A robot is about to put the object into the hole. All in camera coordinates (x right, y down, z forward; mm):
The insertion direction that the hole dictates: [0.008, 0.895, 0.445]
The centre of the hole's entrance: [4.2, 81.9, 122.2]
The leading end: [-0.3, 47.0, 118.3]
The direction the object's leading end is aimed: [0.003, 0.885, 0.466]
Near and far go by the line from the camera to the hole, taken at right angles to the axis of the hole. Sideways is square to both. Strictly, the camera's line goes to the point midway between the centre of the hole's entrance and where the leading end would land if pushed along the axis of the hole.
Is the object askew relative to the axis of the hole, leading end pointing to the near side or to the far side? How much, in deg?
1° to the far side
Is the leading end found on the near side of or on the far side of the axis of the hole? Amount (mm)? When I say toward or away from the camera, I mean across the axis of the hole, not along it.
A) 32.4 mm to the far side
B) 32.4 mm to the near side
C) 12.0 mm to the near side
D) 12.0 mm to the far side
D
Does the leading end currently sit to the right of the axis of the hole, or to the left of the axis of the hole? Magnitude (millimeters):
4.4 mm left
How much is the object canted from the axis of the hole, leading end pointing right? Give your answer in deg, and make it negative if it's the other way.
0
